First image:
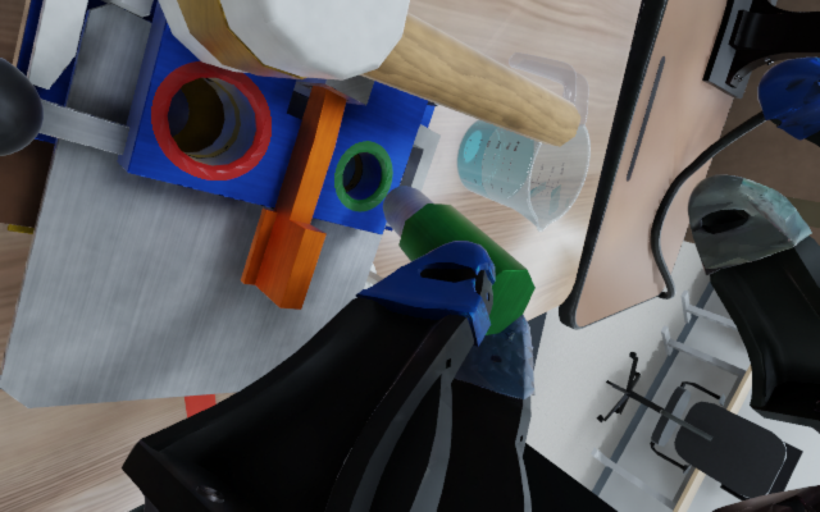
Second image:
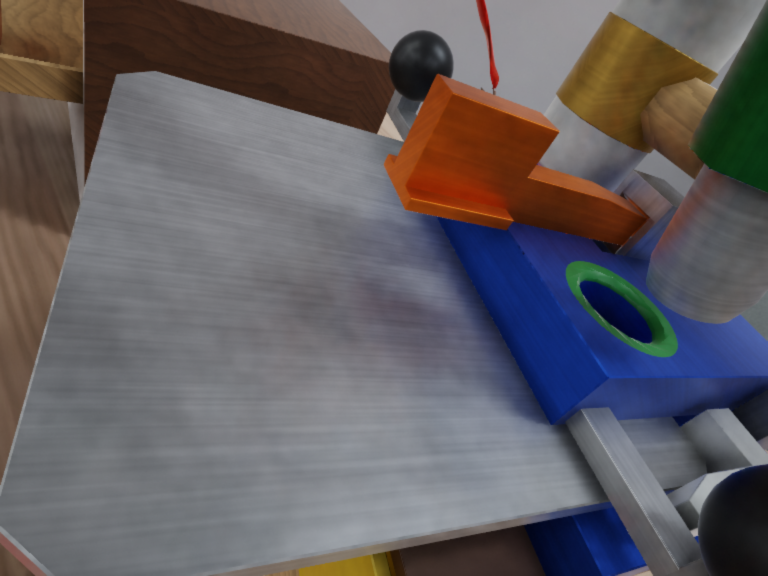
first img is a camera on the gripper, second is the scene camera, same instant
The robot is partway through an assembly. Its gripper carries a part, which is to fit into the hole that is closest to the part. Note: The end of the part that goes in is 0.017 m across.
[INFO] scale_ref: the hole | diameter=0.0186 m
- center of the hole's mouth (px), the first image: (364, 177)
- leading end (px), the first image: (399, 203)
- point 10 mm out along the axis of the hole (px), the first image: (380, 182)
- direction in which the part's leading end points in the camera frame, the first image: [-0.45, -0.52, 0.73]
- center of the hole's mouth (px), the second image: (620, 305)
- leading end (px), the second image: (687, 297)
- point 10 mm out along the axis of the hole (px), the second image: (656, 271)
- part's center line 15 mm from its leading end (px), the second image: (739, 223)
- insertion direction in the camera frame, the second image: [-0.40, 0.69, 0.61]
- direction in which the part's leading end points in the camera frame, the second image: [-0.13, 0.78, 0.61]
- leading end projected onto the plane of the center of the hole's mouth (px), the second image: (635, 341)
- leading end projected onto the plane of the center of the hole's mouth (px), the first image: (379, 195)
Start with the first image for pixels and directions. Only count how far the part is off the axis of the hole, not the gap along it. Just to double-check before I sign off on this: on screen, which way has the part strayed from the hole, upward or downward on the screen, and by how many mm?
Downward, 4.6 mm
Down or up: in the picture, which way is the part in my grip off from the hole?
down
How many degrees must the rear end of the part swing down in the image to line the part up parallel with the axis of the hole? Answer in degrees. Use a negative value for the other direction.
-14
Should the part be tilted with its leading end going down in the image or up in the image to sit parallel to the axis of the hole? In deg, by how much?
14° down
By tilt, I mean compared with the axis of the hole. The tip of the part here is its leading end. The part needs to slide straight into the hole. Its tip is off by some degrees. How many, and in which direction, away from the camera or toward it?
8 degrees, away from the camera.
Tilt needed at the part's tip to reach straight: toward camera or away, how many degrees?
Toward, 8°
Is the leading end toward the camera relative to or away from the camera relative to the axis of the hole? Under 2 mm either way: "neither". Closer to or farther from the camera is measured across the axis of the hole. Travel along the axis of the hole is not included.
away
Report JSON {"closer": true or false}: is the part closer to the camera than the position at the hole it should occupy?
{"closer": false}
